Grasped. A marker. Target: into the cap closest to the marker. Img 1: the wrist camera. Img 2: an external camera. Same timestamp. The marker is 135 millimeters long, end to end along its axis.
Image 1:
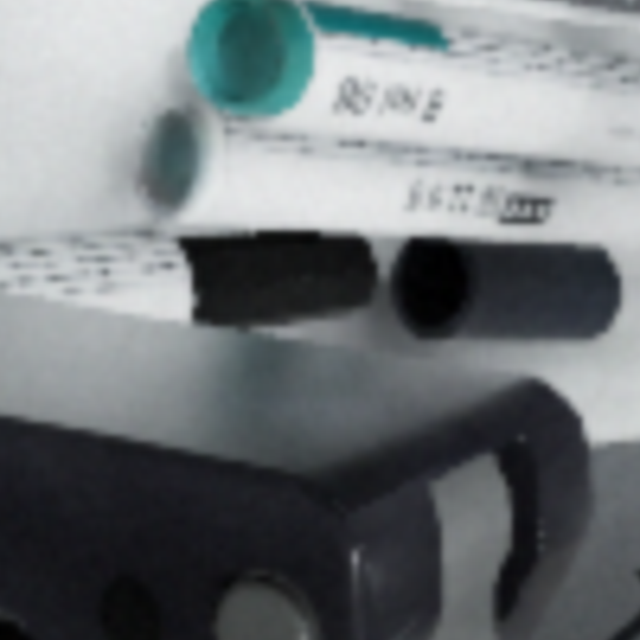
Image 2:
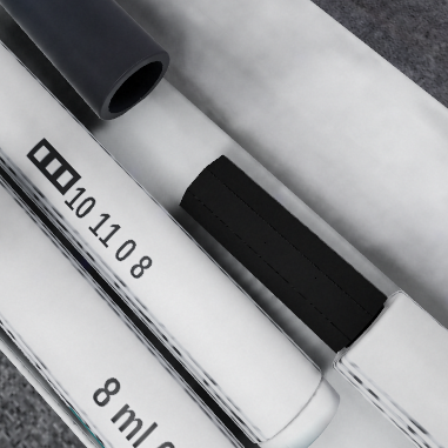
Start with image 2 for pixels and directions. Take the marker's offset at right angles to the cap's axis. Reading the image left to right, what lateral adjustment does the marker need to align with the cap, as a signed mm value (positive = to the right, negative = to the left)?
+2.9 mm

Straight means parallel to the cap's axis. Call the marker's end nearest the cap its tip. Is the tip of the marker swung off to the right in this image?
No.

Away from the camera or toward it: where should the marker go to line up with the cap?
Away from it

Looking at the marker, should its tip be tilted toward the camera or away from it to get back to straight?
toward

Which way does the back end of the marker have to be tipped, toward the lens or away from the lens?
Away from the lens
